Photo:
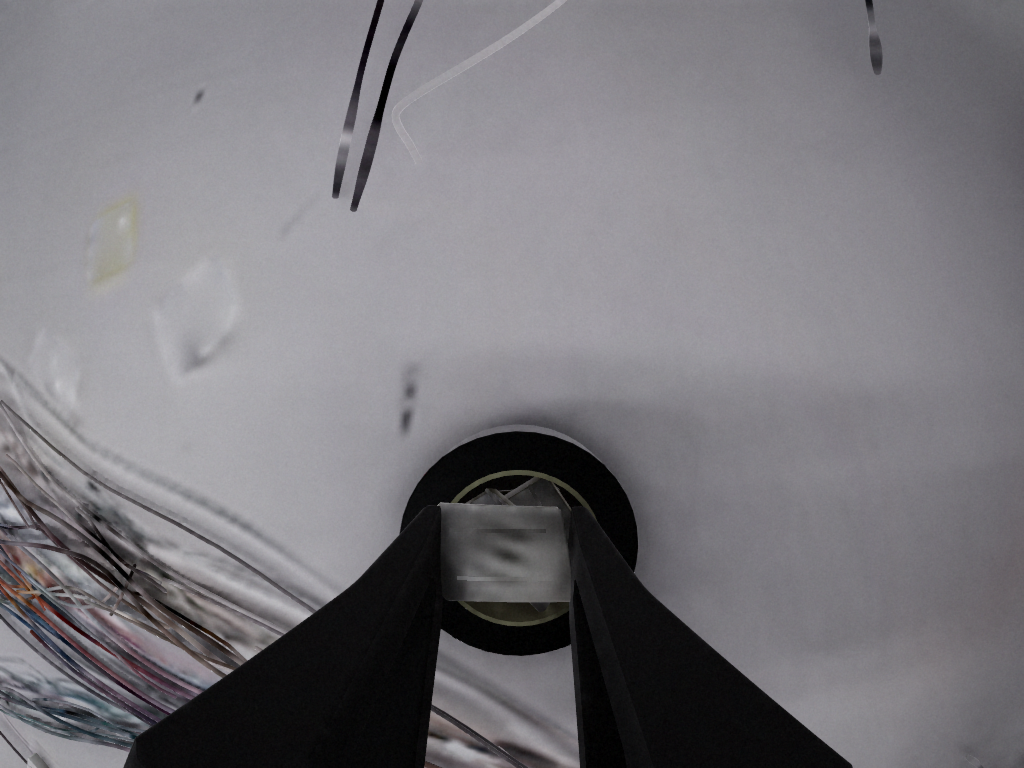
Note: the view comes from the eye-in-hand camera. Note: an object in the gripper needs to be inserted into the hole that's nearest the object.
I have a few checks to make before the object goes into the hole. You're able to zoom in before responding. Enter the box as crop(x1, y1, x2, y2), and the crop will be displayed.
crop(360, 430, 670, 740)
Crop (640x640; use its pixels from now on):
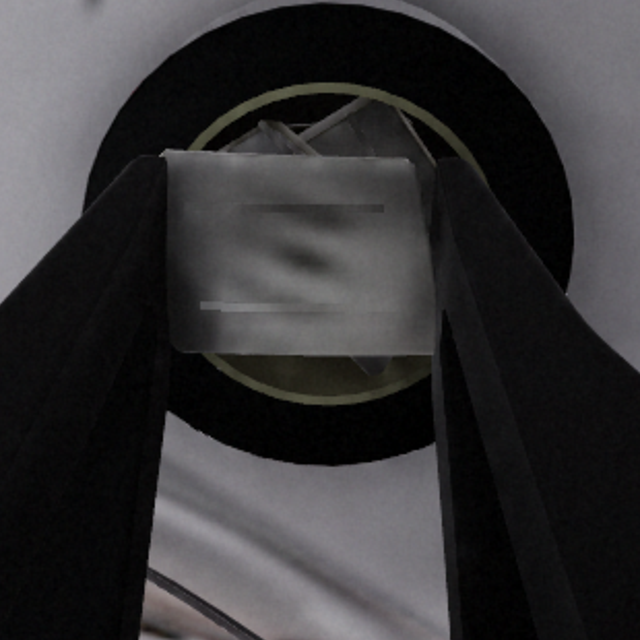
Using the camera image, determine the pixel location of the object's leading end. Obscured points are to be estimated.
(303, 247)
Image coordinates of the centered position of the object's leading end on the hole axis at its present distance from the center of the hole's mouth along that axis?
(327, 274)
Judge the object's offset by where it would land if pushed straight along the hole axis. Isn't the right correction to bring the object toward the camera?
No
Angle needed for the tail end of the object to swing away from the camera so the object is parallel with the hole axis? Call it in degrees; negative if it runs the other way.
13
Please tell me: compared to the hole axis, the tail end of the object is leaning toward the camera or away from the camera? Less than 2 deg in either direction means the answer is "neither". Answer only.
toward
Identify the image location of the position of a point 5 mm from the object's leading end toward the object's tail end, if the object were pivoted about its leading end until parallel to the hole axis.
(302, 263)
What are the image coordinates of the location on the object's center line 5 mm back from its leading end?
(301, 251)
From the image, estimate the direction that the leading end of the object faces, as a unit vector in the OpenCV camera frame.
[0.03, 0.23, 0.97]
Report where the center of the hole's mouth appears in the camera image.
(327, 252)
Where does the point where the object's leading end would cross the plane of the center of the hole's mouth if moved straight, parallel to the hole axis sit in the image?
(305, 227)
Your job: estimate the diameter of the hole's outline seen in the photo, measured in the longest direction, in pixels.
324 px
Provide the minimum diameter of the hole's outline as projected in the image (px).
302 px
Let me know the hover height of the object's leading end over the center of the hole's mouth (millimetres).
7.7 mm
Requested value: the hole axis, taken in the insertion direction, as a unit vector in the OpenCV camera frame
[0.02, 0.00, 1.00]
